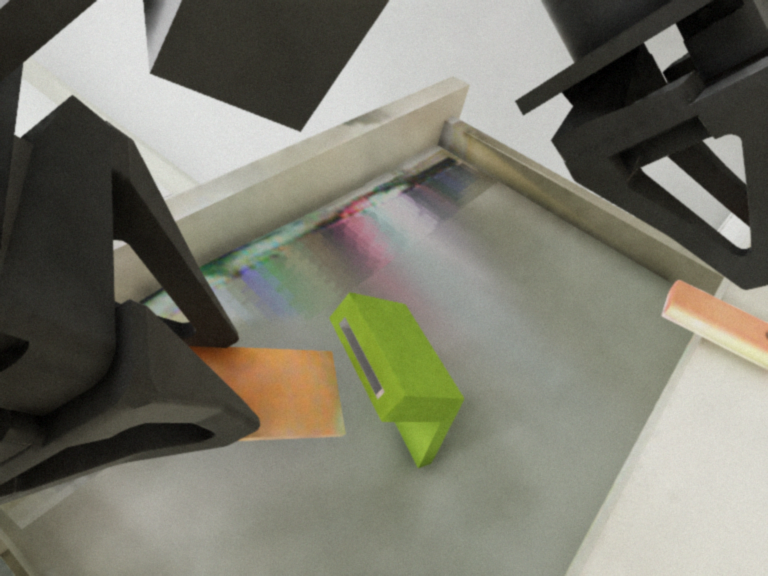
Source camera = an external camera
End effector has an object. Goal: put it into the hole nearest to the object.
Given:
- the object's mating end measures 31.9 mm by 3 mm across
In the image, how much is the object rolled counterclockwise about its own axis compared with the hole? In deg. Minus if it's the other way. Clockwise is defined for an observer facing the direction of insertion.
-17
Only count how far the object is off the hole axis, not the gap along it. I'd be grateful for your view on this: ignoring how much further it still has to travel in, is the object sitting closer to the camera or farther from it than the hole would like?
farther
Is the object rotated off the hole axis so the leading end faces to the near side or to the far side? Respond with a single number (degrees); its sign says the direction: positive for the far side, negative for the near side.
-10
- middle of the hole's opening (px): [360, 356]
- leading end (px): [337, 392]
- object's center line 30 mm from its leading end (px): [261, 392]
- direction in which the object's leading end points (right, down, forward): [0.81, 0.11, 0.57]
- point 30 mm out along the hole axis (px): [294, 348]
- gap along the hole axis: 3.3 mm
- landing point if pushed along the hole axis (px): [343, 392]
